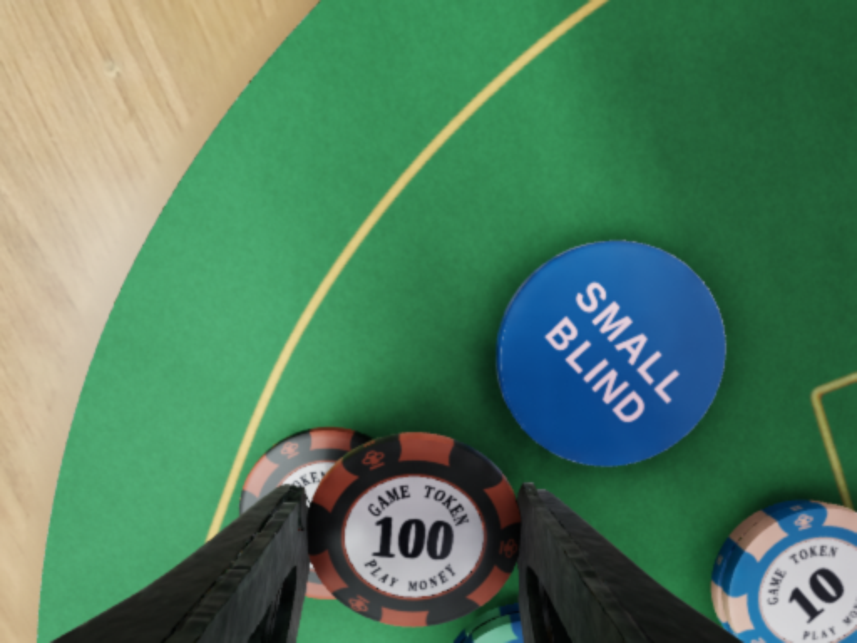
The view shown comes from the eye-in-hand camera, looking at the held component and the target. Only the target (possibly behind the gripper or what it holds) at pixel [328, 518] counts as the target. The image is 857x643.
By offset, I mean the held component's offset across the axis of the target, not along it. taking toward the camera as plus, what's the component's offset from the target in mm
+10.2 mm
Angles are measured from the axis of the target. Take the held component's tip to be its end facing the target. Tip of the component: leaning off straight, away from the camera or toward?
Toward
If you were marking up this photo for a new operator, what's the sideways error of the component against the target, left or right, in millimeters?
Right, 17.5 mm
